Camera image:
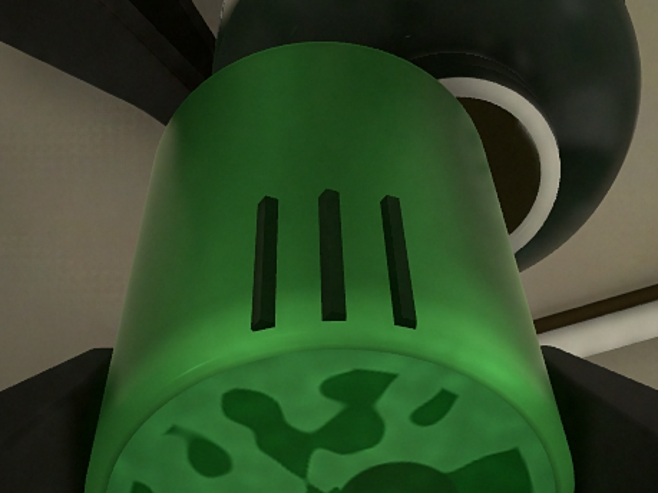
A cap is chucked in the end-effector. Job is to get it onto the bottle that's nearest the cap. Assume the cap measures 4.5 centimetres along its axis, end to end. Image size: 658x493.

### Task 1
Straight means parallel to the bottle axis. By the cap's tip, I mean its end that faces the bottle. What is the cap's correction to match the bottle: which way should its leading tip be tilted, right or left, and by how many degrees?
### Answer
Left, 2 degrees
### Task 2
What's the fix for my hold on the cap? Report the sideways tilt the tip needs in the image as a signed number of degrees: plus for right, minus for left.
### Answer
-2°
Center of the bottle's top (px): (456, 182)
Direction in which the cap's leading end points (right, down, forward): [-0.06, -0.51, 0.86]
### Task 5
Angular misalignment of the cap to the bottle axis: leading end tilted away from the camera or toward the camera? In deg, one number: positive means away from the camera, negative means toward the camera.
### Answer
-8
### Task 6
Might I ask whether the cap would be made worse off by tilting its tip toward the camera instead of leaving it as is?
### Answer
Yes
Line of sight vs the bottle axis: 25°
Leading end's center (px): (321, 191)
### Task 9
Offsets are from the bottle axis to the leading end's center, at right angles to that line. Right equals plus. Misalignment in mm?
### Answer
-15.1 mm
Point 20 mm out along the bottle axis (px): (483, 263)
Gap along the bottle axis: 7.3 mm
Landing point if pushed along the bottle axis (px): (319, 165)
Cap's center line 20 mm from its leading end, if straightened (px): (327, 280)
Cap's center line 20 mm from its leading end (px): (325, 307)
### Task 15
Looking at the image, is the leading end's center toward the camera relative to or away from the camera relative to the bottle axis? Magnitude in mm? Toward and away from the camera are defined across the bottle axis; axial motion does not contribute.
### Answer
Toward, 5.7 mm
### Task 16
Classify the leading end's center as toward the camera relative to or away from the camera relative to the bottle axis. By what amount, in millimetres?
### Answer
Toward, 5.7 mm
